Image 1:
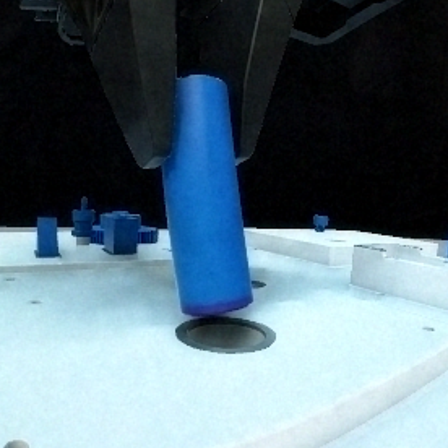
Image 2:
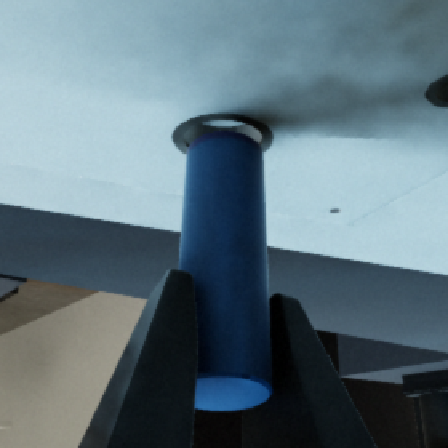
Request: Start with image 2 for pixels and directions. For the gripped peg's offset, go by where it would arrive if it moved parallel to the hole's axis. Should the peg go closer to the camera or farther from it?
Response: Farther

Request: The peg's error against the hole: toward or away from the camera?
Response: Toward

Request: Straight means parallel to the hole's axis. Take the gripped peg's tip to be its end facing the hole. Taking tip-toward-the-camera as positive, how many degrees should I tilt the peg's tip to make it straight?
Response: 13.3 degrees

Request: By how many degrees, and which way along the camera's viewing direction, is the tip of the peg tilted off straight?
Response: 13.3° away from the camera
